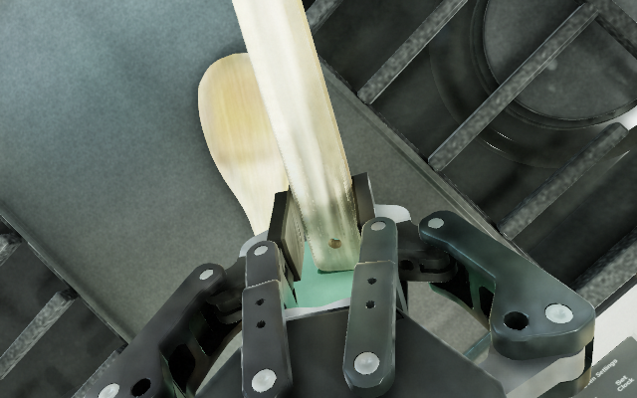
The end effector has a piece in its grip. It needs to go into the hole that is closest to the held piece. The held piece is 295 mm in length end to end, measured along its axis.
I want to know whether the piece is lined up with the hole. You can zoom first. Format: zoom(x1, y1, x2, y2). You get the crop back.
zoom(190, 50, 470, 330)
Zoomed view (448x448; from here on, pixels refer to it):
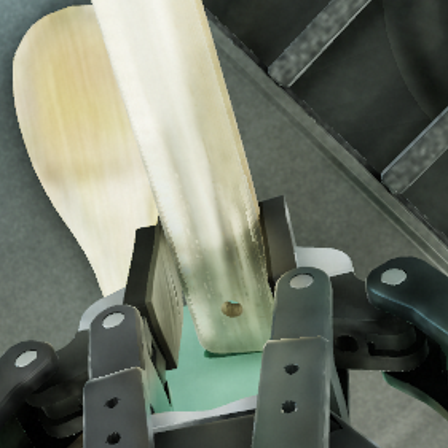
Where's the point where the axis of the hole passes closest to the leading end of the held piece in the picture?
x=245, y=342
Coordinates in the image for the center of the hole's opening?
x=246, y=347
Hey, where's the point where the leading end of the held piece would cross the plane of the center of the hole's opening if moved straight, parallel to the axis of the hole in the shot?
x=246, y=349
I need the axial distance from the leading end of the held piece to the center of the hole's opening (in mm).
2
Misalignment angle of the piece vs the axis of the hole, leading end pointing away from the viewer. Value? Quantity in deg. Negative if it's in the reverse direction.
14
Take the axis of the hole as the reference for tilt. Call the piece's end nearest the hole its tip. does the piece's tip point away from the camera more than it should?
yes
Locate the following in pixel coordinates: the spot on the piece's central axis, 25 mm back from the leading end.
x=226, y=286
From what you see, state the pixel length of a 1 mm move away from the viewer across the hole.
1.8
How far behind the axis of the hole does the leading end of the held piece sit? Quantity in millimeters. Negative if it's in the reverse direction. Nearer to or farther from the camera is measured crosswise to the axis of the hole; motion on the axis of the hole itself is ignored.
-2
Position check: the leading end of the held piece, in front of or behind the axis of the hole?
in front
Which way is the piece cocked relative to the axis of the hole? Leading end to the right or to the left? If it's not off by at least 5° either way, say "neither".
neither
